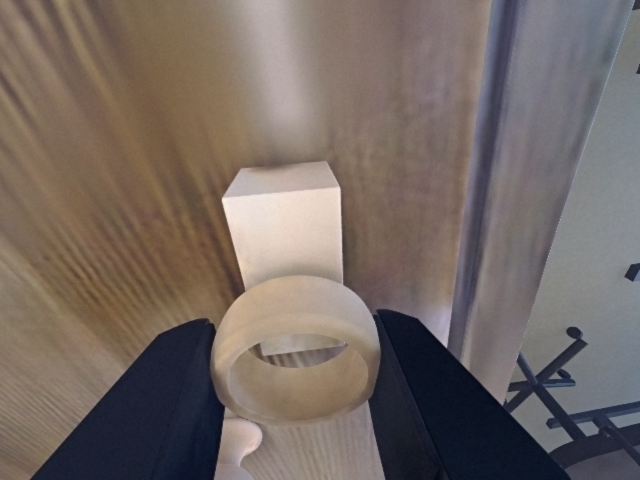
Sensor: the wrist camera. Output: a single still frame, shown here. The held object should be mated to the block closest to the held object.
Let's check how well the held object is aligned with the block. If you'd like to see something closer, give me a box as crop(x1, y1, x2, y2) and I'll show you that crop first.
crop(80, 100, 410, 430)
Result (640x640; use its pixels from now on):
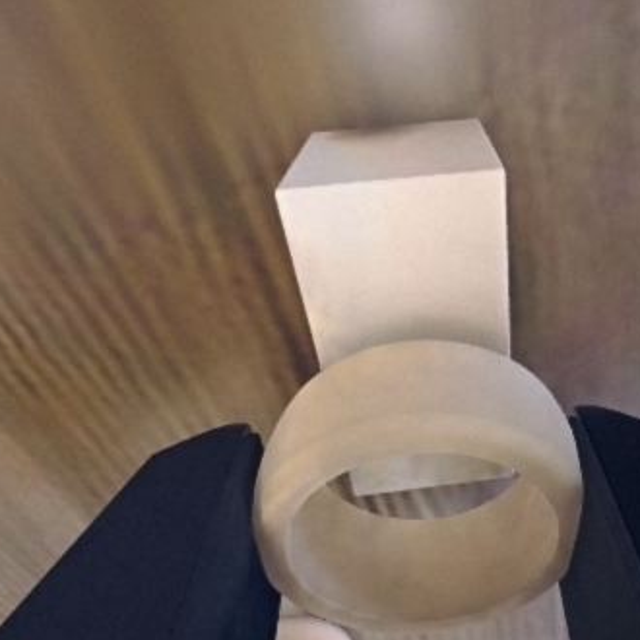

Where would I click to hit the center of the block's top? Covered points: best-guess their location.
[417, 362]

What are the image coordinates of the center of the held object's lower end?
[424, 448]

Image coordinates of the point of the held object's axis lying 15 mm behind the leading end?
[425, 545]

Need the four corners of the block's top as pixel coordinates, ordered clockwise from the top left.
[272, 189], [510, 169], [514, 478], [351, 498]

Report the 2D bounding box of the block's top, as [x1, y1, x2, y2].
[272, 169, 514, 498]

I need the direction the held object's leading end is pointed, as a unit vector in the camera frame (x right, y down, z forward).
[-0.08, -0.49, 0.87]

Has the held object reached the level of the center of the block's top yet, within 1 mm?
no

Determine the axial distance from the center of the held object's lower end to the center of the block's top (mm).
9.8 mm

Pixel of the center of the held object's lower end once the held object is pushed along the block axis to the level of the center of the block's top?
[422, 400]

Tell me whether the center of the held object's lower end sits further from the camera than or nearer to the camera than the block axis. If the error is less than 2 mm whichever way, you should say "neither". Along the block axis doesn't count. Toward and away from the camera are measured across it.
further

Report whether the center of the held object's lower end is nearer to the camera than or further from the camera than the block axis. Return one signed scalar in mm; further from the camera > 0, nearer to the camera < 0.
8.0
